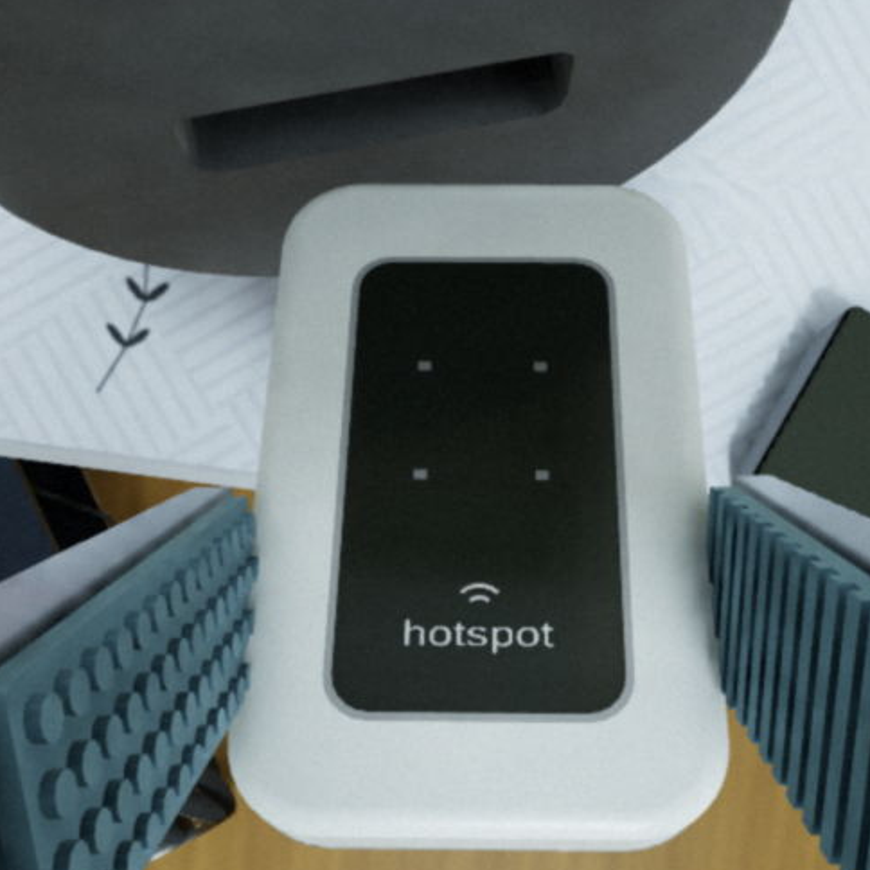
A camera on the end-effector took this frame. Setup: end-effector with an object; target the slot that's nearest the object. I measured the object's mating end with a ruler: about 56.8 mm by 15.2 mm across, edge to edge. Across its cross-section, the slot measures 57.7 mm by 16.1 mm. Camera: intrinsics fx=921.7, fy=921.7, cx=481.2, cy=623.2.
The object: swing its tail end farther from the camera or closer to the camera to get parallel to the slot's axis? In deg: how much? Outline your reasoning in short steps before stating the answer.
If it were straight, the object would be seen about 68° from end-on
It's seen about 45° from end-on
Its tail end leans 68 - 45 = 23° closer to the camera, so its leading end points farther from the camera
=> Farther, 23°
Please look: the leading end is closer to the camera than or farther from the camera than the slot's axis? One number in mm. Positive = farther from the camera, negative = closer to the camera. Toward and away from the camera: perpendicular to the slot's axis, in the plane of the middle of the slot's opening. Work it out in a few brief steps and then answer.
Leading end at [485, 214], slot at [378, 115]
Gap along the axis ≈ 16.3 mm
Pushed straight in, it lands at [464, 106]
Its miss has a component of 8.7 px farther from the camera
Scale that way ≈ 3.63 px/mm
Offset = 8.7 / 3.63 = 2.4 mm
=> 2.4
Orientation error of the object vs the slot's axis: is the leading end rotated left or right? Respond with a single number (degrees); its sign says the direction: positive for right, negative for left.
10
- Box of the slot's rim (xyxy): [166, 48, 577, 176]
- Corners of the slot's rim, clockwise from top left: [166, 121], [577, 48], [563, 111], [199, 176]
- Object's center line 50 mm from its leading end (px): [481, 512]
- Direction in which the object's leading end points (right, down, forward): [0.01, -0.93, 0.36]
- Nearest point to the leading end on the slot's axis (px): [399, 225]
